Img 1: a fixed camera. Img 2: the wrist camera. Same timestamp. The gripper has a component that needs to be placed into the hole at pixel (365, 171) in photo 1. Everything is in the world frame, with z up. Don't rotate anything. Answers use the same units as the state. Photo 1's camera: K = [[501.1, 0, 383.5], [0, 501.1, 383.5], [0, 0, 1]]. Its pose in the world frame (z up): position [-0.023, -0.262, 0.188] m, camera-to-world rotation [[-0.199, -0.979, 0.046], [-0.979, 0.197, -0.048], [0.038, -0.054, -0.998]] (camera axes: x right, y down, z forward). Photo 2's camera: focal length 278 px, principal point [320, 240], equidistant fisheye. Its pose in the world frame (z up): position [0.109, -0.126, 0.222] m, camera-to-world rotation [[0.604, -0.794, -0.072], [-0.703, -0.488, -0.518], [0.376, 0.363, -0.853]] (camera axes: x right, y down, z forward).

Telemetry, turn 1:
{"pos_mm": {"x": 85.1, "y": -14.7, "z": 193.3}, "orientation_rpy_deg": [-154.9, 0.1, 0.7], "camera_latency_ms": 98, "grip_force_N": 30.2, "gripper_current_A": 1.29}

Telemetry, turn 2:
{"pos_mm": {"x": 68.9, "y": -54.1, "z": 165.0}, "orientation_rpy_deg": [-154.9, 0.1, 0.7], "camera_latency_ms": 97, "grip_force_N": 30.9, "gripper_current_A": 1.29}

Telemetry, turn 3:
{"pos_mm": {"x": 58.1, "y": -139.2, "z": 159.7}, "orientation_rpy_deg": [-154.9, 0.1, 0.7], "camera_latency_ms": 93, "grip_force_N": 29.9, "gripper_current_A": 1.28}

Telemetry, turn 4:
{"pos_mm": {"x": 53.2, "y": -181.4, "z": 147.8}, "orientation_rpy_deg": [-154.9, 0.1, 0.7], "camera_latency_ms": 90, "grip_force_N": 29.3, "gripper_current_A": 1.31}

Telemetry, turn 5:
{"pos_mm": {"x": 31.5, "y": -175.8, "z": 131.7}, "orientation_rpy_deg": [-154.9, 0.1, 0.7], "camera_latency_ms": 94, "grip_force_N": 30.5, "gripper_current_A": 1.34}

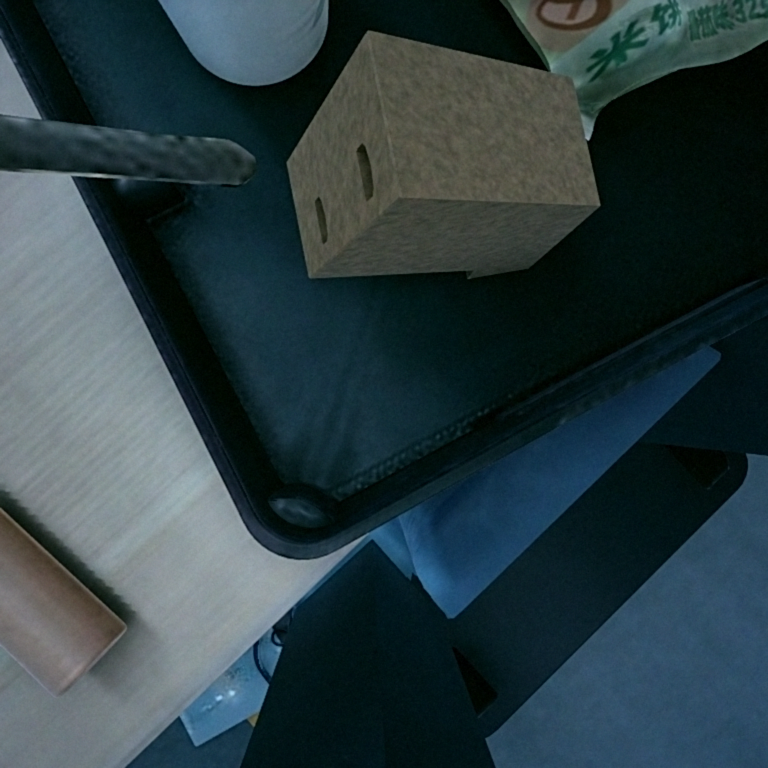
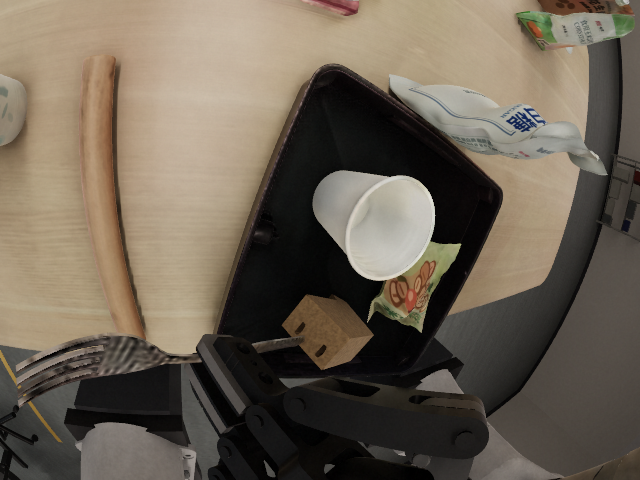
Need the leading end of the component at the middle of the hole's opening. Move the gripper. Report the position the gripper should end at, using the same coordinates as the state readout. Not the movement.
{"x": 26.8, "y": -198.8, "z": 129.9}

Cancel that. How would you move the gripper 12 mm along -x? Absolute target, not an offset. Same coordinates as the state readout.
{"x": 19.5, "y": -175.8, "z": 131.7}

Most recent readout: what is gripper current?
1.34 A
